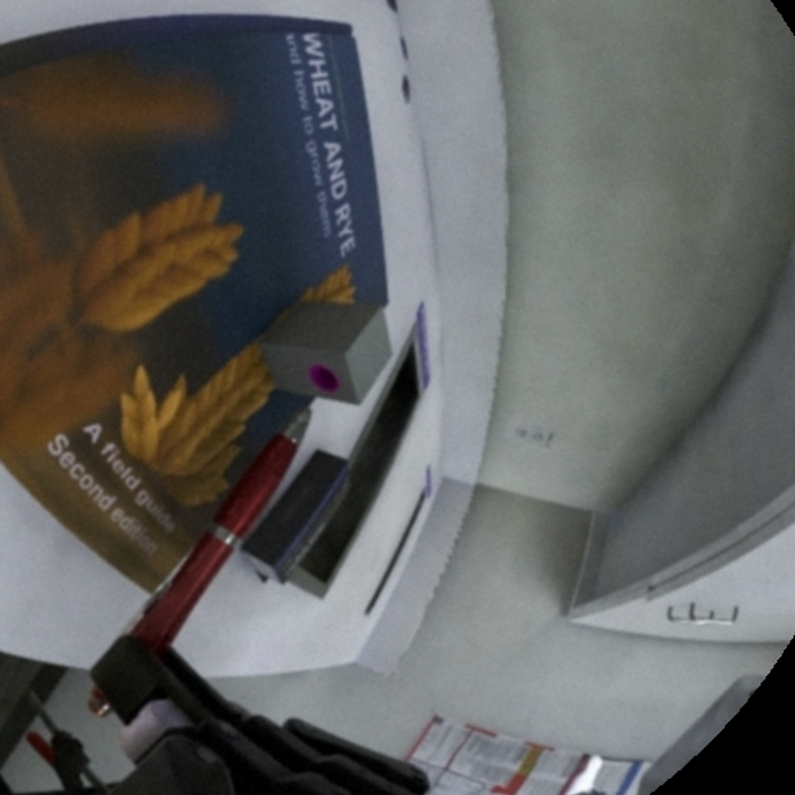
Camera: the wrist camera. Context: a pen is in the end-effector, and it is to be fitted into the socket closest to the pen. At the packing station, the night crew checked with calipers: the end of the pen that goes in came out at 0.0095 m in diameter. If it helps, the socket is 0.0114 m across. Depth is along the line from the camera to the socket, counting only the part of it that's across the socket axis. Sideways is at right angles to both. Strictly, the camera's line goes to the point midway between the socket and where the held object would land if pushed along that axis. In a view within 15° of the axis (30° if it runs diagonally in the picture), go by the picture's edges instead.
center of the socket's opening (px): (323, 378)
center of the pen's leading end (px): (307, 408)
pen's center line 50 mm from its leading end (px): (231, 523)
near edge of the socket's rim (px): (329, 371)
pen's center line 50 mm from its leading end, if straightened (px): (223, 513)
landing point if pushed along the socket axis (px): (328, 382)

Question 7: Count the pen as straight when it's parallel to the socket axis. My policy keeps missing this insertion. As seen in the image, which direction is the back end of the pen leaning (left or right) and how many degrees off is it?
Right, 5 degrees

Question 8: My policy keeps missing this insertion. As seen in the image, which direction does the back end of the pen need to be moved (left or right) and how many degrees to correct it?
Left, 5 degrees

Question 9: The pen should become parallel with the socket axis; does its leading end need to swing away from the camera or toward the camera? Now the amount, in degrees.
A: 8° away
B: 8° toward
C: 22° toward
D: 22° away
A

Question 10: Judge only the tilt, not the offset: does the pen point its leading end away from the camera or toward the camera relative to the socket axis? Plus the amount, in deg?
toward, 8°
